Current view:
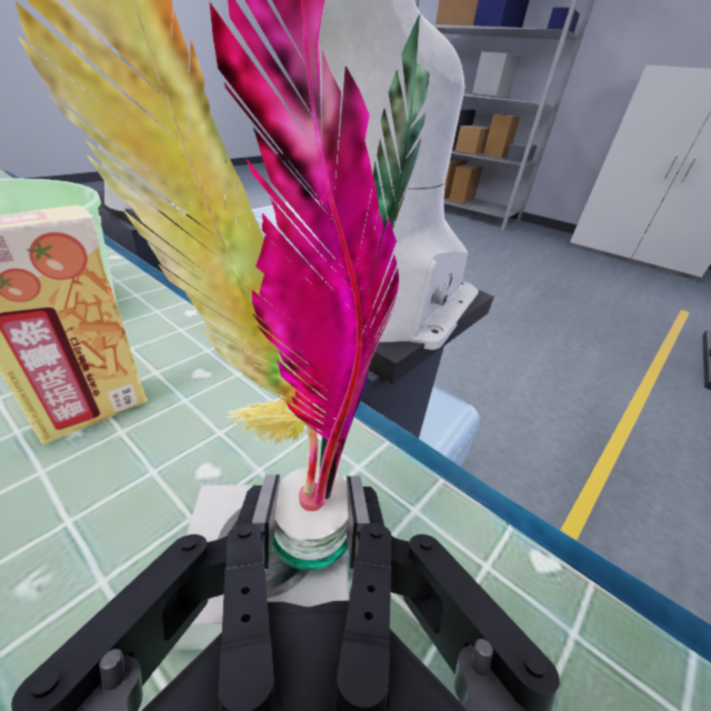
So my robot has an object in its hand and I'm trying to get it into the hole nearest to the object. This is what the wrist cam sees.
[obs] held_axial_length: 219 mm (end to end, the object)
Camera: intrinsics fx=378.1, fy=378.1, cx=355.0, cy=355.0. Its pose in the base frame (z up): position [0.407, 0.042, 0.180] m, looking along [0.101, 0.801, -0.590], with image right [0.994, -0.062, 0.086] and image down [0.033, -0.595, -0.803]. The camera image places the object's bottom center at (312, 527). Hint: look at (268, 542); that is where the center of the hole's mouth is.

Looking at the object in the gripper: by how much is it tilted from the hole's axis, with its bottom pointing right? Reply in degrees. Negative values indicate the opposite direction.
1
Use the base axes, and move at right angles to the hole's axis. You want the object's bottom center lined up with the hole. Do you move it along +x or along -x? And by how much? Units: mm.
-x, 21.8 mm
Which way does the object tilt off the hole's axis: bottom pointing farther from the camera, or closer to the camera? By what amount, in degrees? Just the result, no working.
farther, 1°
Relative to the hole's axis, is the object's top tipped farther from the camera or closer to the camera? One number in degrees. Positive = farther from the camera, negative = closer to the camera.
-1
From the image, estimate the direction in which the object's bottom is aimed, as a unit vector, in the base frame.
[0.02, 0.01, -1.00]
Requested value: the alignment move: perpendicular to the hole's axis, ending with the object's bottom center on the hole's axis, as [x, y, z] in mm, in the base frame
[-21.8, -3.2, 0.0]
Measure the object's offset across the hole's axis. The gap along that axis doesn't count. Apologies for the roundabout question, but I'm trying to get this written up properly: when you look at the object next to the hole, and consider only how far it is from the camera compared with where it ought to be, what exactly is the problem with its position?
It's too far from the camera
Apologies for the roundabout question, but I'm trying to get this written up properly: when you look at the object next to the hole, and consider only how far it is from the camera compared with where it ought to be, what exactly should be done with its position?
Move it closer to the camera
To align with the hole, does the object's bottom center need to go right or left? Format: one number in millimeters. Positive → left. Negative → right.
22.1
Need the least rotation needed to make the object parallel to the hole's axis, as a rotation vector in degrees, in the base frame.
[-1, 1, 0]
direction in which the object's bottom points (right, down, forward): [-0.07, 0.80, 0.60]
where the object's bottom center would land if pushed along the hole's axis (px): (311, 535)
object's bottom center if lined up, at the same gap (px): (267, 534)
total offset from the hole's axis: 22.1 mm
